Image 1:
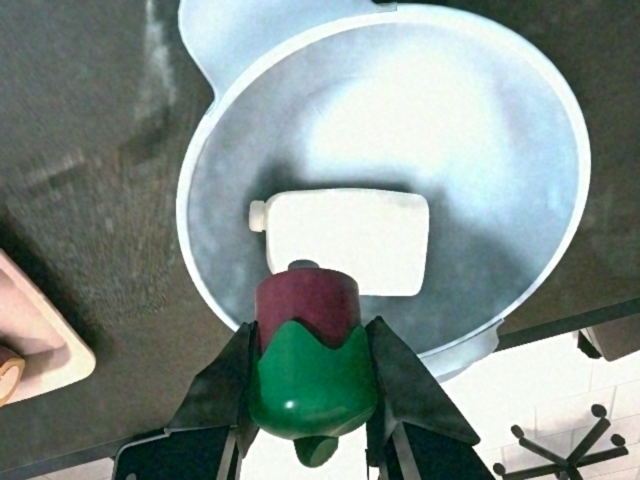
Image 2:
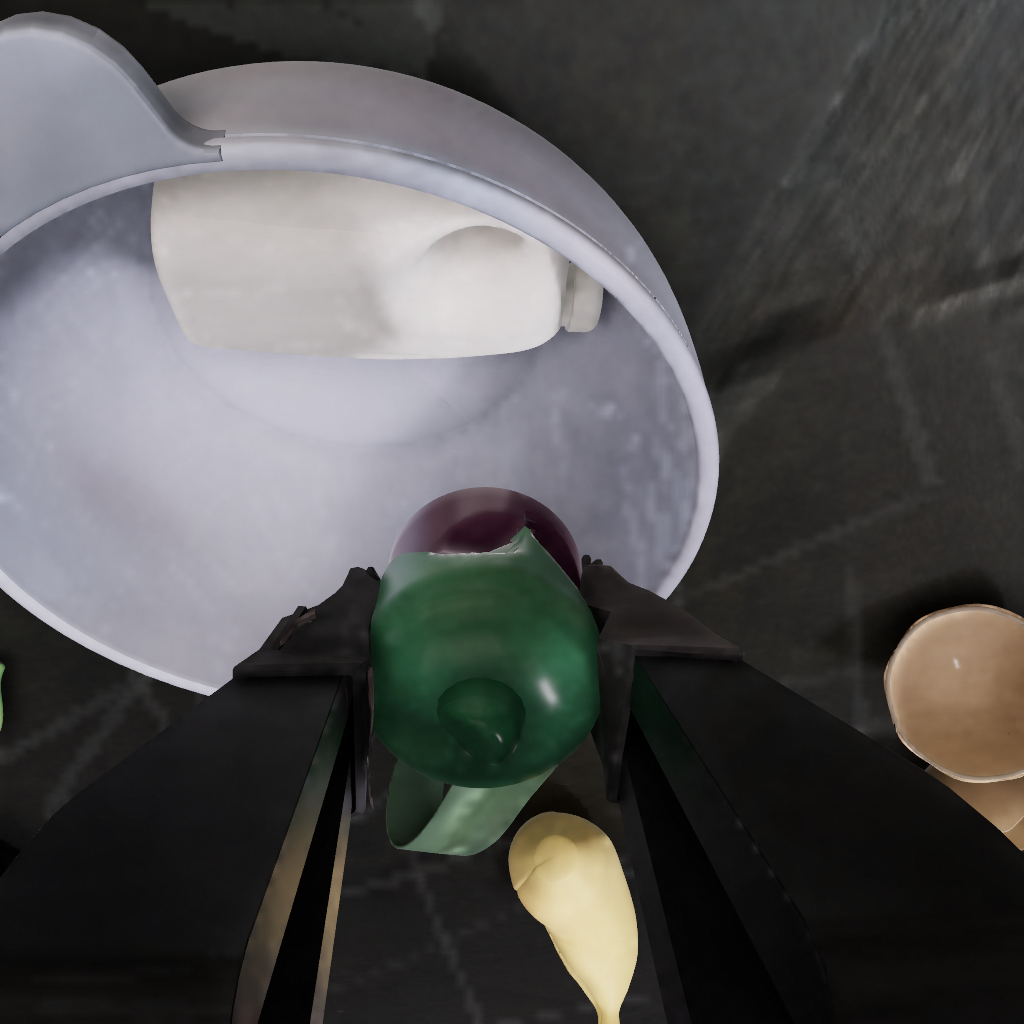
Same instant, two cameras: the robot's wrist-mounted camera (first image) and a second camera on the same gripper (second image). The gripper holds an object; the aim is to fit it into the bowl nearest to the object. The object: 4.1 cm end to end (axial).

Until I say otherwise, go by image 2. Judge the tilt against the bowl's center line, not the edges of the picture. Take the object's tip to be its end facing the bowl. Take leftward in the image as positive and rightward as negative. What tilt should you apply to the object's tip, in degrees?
3°
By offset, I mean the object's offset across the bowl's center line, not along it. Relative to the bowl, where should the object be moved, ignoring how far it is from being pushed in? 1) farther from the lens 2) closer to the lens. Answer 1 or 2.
1
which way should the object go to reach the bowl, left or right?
left
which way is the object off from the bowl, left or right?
right
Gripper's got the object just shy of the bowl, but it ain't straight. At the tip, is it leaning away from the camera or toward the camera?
Away
